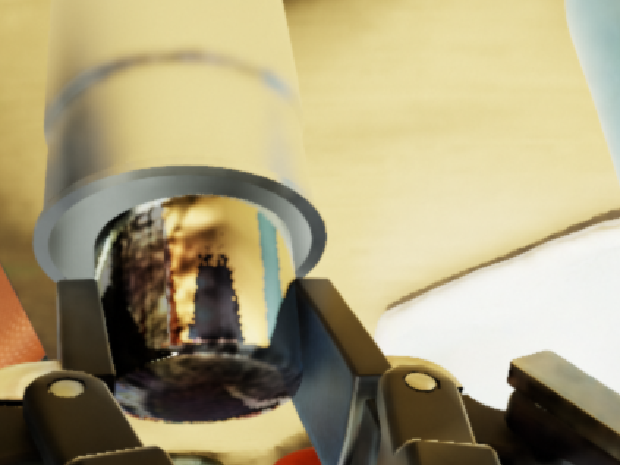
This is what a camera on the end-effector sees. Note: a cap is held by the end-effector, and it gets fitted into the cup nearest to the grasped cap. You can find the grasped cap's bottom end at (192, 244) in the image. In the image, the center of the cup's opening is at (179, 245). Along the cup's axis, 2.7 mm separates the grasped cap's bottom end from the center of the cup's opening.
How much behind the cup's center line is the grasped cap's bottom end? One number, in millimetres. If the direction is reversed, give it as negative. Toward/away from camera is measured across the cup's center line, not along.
-4.8

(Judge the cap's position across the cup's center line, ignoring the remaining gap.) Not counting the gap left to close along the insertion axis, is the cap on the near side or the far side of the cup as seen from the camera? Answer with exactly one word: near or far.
near

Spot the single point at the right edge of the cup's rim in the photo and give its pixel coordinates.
(310, 241)

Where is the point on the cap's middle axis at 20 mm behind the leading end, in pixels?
(197, 340)

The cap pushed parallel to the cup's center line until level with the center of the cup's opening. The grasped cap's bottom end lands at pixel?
(191, 232)
